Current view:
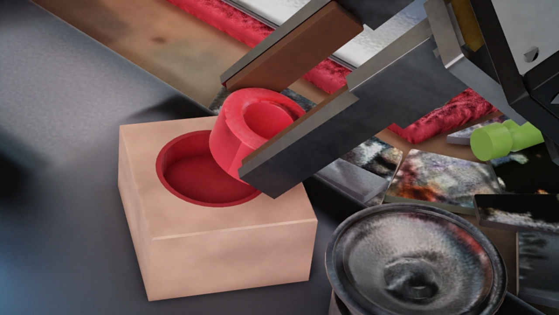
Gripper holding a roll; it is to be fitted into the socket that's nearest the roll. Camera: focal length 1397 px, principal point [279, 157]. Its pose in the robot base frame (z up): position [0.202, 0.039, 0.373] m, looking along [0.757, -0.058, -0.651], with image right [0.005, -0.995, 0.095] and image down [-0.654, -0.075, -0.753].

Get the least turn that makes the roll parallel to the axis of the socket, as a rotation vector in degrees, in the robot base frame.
[-14, 2, 0]

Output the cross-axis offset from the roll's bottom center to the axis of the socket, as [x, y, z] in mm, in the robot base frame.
[0.8, 12.5, 0.0]

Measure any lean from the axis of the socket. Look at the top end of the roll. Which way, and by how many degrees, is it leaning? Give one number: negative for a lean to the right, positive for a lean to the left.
-14°

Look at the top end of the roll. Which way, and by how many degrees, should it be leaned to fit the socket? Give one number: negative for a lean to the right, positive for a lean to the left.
+14°

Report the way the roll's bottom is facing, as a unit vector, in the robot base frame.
[0.03, 0.24, -0.97]

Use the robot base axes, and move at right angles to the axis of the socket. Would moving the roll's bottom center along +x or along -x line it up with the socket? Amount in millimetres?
+x, 0.8 mm

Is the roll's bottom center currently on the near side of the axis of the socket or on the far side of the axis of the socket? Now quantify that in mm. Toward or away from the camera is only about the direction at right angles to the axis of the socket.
near side, 0.4 mm

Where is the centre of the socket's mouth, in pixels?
[213, 167]

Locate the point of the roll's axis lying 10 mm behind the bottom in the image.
[264, 132]

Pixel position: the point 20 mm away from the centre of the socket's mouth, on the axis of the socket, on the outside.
[218, 119]

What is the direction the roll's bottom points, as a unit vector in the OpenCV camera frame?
[-0.33, 0.69, 0.64]

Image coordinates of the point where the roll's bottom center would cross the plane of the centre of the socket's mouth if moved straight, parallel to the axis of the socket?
[252, 172]

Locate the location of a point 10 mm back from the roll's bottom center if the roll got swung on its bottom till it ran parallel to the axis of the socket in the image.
[256, 130]
